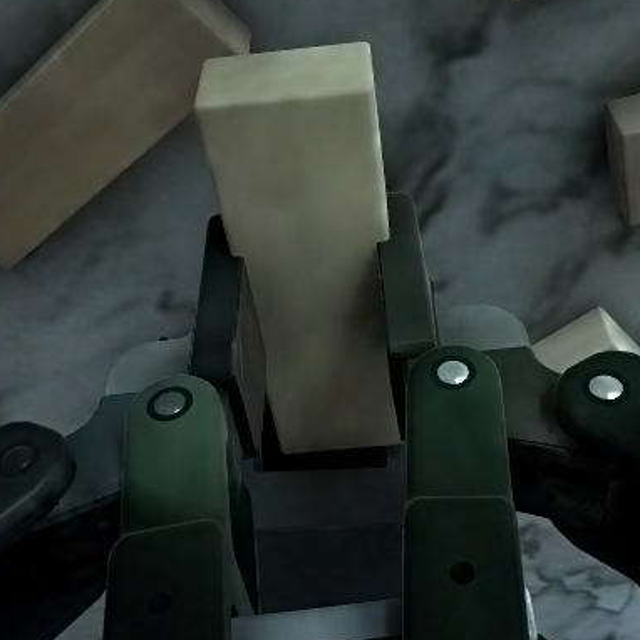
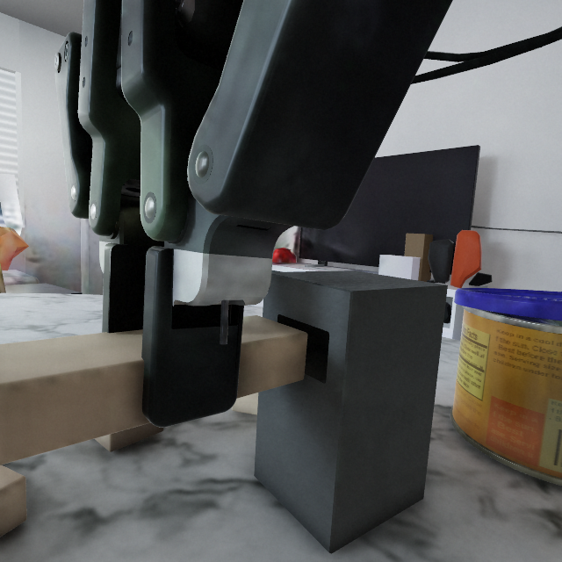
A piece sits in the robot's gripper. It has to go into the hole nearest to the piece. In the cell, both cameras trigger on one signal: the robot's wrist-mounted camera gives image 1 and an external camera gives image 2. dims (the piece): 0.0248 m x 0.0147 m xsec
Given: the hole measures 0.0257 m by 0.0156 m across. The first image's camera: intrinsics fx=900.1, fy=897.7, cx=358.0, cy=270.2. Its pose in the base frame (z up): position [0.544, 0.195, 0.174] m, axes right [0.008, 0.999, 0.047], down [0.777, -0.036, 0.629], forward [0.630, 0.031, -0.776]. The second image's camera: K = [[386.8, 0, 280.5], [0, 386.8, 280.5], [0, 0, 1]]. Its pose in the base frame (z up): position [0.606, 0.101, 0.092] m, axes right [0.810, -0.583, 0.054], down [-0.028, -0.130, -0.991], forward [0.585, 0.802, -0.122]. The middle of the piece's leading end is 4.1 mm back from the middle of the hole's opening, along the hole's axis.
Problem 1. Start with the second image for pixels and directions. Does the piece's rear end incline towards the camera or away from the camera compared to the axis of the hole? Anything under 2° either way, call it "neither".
Towards

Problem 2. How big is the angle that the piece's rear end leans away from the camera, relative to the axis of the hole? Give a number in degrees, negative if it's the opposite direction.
-5.6

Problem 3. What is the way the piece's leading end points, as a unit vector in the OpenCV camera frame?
[0.75, -0.03, 0.66]

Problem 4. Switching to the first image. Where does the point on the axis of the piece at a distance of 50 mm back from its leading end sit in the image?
(309, 216)

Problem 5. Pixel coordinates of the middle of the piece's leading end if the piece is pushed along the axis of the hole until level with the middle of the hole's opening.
(346, 435)

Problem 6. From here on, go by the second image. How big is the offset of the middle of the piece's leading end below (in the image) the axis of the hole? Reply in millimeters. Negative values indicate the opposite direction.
-1

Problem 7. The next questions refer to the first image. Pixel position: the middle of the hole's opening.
(320, 438)

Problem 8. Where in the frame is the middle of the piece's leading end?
(346, 421)

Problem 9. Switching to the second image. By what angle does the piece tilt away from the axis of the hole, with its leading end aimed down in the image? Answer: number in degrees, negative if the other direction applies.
-1.5

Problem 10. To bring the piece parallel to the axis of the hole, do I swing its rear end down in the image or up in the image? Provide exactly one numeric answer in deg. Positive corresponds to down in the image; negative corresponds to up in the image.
-1.5

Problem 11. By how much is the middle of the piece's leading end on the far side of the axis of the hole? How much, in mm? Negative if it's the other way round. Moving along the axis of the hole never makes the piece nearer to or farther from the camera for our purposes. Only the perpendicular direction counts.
5

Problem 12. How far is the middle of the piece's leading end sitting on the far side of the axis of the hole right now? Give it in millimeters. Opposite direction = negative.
5

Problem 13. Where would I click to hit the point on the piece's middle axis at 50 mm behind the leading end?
(118, 375)

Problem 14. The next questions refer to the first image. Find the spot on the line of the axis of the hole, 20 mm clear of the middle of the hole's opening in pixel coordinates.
(316, 366)

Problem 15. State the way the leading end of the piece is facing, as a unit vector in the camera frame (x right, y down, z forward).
[0.11, 0.76, 0.64]

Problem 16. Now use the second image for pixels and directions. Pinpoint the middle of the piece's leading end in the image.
(279, 345)

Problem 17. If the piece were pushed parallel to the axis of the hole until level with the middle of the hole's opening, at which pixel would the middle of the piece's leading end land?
(289, 343)

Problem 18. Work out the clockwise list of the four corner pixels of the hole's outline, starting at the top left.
(277, 313), (329, 332), (325, 384), (275, 358)

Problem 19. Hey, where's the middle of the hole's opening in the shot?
(299, 346)

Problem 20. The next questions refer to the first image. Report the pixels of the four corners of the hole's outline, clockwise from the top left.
(256, 411), (382, 406), (387, 467), (252, 472)

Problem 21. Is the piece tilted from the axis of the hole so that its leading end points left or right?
Right

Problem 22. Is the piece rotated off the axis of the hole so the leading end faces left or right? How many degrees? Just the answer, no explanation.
Right, 5.8°

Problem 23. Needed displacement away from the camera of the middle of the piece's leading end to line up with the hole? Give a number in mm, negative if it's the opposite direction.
0
